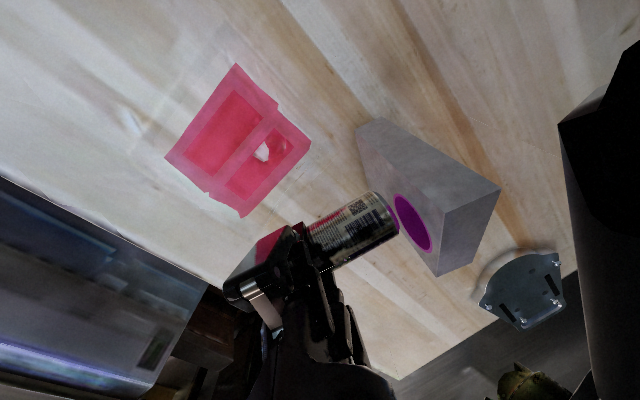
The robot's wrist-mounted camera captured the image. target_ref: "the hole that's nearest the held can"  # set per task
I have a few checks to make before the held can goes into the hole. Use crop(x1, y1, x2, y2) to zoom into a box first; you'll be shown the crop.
crop(220, 120, 440, 340)
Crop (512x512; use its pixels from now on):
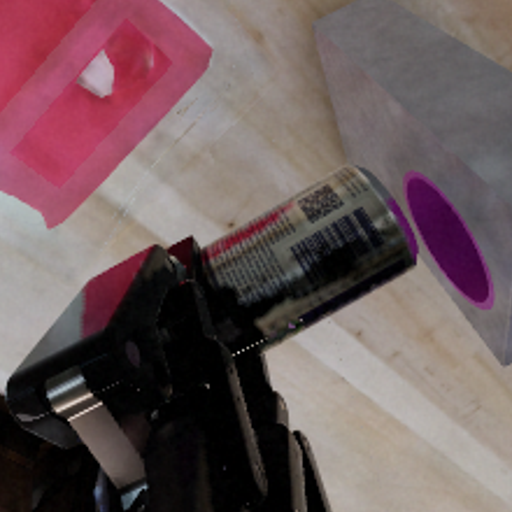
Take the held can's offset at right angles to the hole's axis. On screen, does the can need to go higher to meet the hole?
No
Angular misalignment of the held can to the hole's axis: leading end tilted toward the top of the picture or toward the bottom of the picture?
up
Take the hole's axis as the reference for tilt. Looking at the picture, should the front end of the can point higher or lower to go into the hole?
lower
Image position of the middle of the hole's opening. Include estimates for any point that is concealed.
(443, 238)
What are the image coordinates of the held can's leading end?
(387, 210)
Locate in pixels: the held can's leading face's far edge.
(379, 216)
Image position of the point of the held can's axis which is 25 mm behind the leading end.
(337, 238)
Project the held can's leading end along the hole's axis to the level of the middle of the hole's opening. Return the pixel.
(419, 195)
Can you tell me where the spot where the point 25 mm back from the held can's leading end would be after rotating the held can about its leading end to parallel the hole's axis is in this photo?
(335, 234)
